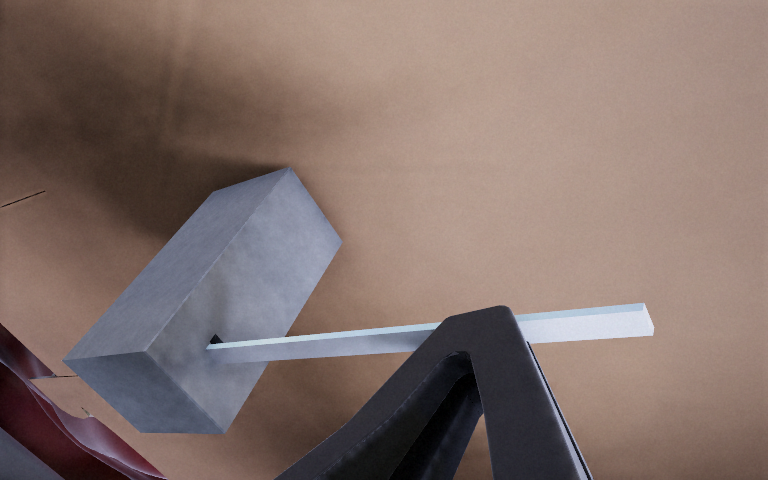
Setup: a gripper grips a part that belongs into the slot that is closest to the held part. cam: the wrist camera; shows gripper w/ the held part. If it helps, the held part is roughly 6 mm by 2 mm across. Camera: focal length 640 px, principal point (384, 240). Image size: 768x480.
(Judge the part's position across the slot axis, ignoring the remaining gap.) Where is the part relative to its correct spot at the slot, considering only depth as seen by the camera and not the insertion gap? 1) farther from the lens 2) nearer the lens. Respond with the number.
2
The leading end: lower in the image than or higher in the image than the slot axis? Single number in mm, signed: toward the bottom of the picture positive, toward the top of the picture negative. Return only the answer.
+2
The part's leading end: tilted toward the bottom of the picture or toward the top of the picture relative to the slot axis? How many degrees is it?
Up, 1°
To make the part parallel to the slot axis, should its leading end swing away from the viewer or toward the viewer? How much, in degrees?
Toward, 1°
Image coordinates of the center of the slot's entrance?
(219, 345)
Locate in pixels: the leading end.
(213, 354)
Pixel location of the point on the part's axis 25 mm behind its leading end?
(273, 349)
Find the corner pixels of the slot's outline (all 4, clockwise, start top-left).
(215, 333), (230, 349), (224, 358), (209, 341)
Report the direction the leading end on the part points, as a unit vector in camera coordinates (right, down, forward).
[-0.79, 0.16, 0.59]
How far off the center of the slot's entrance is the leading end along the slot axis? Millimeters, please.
0 mm
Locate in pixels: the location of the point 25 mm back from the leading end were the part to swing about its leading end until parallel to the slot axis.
(273, 348)
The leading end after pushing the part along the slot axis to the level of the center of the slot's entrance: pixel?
(212, 354)
